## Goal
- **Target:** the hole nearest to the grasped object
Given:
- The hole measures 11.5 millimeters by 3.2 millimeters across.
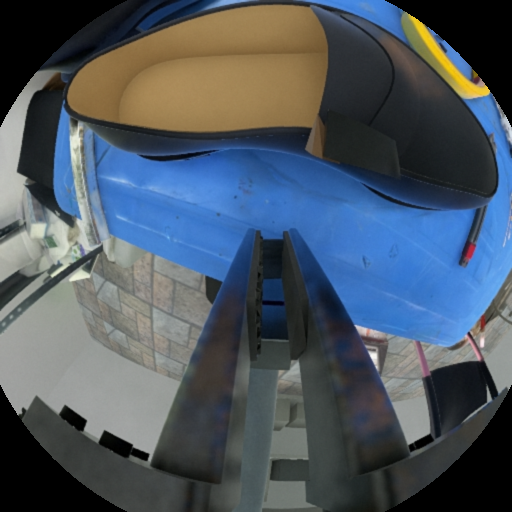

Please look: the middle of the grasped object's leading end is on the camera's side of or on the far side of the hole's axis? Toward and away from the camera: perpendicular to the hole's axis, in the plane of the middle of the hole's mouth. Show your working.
Leading end at [272, 279], hole at [272, 303]
Gap along the axis ≈ 13.0 mm
Pushed straight in, it lands at [271, 300]
Its miss has a component of 2.6 px away from the camera
Scale that way ≈ 1.25 px/mm
Offset = 2.6 / 1.25 = 2.1 mm
=> far side
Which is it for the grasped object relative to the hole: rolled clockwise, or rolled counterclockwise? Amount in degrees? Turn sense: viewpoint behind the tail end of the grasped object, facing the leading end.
counterclockwise, 10 degrees
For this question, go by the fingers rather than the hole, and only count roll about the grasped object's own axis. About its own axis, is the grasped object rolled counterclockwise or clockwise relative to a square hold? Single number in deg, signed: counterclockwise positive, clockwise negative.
6
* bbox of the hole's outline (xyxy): [261, 300, 284, 305]
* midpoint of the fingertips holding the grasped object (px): [272, 254]
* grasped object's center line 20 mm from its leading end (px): [273, 239]
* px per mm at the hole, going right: 2.0
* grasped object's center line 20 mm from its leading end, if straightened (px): [272, 239]
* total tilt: 1 degree
